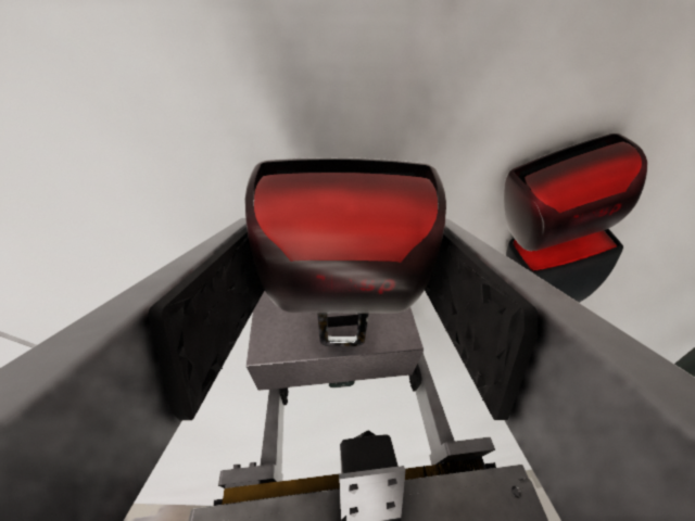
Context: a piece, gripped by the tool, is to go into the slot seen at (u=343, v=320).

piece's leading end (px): (342, 344)
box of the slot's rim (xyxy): [320, 313, 367, 328]
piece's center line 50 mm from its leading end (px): (344, 274)
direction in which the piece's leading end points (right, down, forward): [-0.03, 0.68, 0.73]
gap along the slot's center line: 3 mm
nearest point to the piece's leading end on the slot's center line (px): (343, 317)
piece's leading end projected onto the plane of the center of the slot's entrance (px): (342, 347)
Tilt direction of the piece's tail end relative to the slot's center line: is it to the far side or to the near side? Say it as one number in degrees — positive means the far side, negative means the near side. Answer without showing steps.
0
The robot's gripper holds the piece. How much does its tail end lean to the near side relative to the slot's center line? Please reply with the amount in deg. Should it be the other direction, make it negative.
0
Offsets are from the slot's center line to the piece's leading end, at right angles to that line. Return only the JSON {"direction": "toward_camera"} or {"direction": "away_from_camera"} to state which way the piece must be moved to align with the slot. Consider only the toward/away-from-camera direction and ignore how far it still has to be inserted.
{"direction": "away_from_camera"}
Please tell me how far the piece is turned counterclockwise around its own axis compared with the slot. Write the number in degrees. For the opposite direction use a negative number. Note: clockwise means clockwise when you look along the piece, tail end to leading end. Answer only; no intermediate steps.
-6
